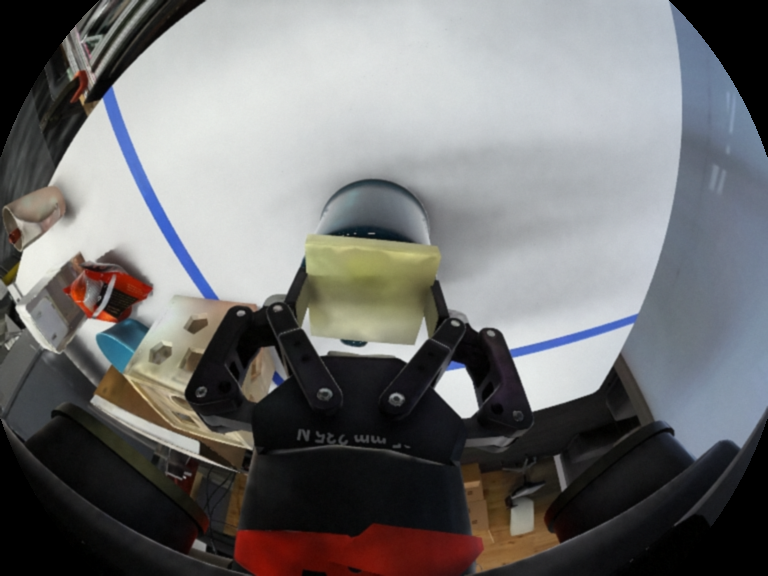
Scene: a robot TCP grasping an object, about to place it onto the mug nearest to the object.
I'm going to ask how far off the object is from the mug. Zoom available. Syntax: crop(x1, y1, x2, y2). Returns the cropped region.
crop(290, 200, 520, 430)
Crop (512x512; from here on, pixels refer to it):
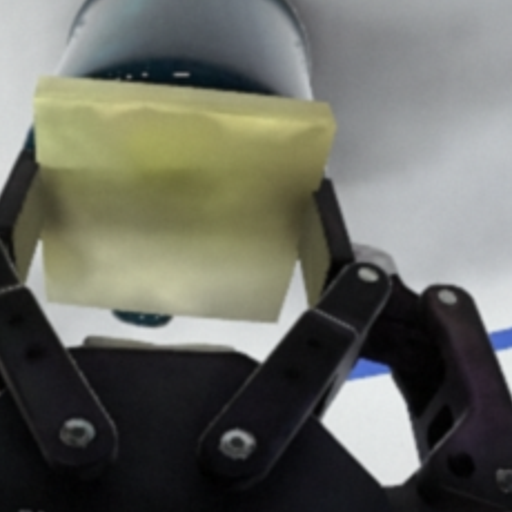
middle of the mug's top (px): [169, 207]
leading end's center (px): [170, 201]
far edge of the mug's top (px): [158, 307]
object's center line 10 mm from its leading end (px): [168, 224]
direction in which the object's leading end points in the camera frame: [0.02, -0.62, 0.78]
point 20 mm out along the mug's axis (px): [164, 253]
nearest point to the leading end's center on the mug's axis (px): [169, 213]
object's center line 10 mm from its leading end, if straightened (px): [168, 224]
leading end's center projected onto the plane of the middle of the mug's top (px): [171, 196]
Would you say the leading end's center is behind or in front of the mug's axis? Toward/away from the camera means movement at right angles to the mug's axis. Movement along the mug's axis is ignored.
in front
